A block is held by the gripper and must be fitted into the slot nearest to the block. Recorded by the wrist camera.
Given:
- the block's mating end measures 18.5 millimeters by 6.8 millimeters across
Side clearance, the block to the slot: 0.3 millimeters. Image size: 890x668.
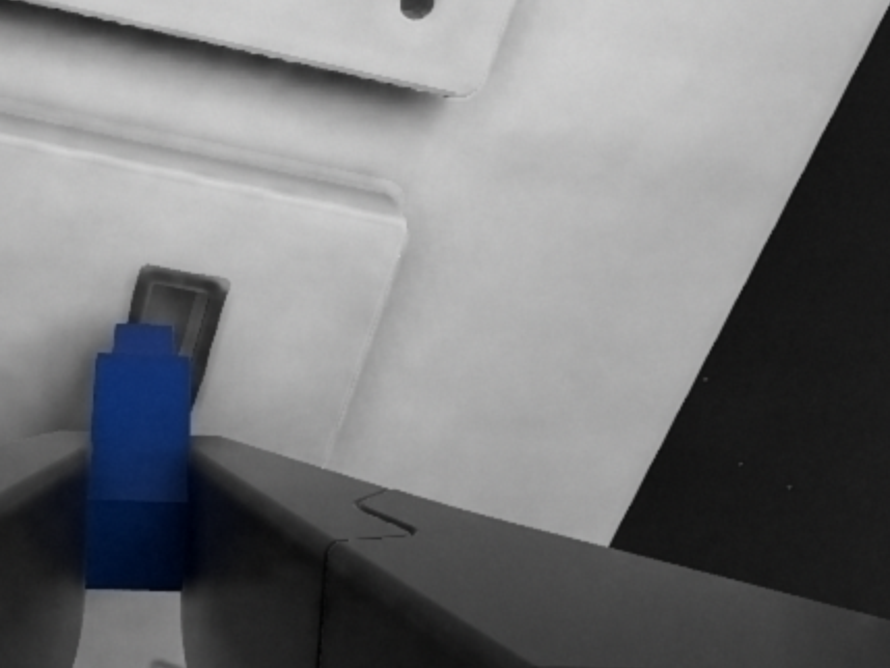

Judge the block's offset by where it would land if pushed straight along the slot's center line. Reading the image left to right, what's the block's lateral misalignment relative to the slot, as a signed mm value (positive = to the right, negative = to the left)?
-3 mm
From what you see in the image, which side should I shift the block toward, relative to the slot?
The right
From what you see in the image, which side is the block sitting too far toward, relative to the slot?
The left
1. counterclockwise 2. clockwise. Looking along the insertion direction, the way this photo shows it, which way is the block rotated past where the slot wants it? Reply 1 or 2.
1
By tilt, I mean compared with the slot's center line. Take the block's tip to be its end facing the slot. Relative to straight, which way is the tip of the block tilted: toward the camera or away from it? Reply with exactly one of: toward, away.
away
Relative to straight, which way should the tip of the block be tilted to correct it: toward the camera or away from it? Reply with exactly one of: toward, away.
toward
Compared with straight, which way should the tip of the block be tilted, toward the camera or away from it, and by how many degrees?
Toward the camera, 6.1°
